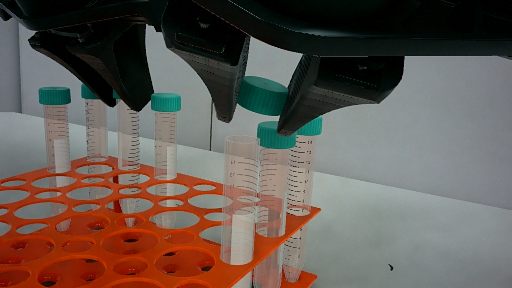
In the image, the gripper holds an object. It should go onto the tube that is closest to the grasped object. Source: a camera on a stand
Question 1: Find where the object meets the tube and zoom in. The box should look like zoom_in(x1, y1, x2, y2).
zoom_in(200, 70, 330, 200)
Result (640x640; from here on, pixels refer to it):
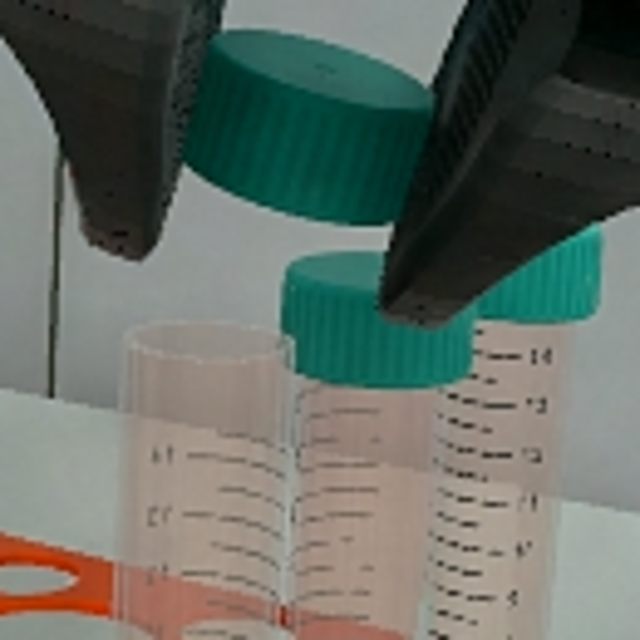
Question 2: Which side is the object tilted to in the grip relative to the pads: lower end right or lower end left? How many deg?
0°
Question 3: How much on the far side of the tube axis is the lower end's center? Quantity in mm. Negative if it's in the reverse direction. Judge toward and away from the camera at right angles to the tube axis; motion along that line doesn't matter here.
-11.9
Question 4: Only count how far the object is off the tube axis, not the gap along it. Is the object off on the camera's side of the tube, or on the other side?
the camera's side
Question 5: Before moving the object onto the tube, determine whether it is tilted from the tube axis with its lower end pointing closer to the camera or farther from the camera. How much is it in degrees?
Farther, 7°
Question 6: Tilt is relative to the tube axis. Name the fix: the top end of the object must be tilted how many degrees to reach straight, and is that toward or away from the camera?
7 degrees away from the camera
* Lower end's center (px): (293, 179)
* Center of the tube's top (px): (209, 338)
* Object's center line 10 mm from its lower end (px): (323, 73)
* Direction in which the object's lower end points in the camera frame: [-0.26, 0.90, 0.36]
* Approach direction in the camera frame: [-0.05, 0.97, 0.25]
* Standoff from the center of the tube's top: 17.8 mm
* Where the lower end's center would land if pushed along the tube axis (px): (283, 373)
